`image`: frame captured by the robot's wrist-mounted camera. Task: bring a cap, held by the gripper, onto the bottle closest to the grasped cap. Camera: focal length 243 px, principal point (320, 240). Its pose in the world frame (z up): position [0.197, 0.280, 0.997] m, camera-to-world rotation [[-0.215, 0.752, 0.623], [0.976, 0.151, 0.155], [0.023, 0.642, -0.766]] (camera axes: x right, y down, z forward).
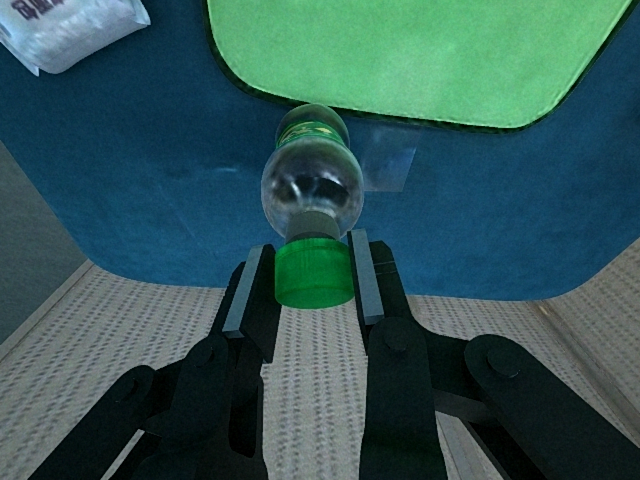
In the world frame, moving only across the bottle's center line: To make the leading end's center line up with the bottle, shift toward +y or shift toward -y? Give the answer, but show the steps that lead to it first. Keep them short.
Move to the right ≈ -0.3 mm, along [-0.20, 0.98, 0.00]
Move away from the viewer ≈ 5.4 mm, along [0.98, 0.20, 0.00]
y: -0.3 × 0.98 + 5.4 × 0.2 = 0.8 mm
=> +y

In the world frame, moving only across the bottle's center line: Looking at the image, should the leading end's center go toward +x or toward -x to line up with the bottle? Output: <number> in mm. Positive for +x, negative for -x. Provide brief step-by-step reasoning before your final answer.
Move to the right ≈ -0.3 mm, along [-0.20, 0.98, 0.00]
Move away from the viewer ≈ 5.4 mm, along [0.98, 0.20, 0.00]
x: -0.3 × -0.2 + 5.4 × 0.98 = 5.4 mm
=> +5.4

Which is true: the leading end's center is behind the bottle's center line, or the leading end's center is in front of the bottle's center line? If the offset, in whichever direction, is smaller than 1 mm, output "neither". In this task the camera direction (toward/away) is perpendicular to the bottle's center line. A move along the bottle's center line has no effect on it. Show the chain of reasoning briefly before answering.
Leading end at (313, 256), bottle at (312, 254)
Gap along the axis ≈ 6.9 mm
Pushed straight on, it lands at (313, 245)
Its miss has a component of 9.4 px toward the viewer
Scale that way ≈ 1.72 px/mm
Offset = 9.4 / 1.72 = 5.5 mm
=> in front

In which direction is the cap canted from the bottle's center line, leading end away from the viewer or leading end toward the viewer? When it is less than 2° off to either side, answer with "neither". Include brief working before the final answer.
If it were straight, the cap would be seen about 44° from end-on
It's seen about 64° from end-on
Its tail end leans 64 - 44 = 20° away from the viewer, so its leading end points toward the viewer
=> toward

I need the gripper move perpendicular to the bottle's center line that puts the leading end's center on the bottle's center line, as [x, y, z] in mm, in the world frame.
[5.4, 0.8, 0.0]

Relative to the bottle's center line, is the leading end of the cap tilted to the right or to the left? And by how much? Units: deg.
left, 3°

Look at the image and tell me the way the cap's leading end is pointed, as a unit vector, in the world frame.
[-0.33, -0.12, -0.94]

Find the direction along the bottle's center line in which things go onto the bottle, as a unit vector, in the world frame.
[0.00, 0.00, -1.00]

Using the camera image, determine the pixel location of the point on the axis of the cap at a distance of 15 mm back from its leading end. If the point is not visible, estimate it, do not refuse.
(315, 292)

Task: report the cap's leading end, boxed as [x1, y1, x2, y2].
[274, 237, 351, 271]

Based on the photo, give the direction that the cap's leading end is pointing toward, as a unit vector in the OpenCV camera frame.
[-0.06, -0.87, 0.49]
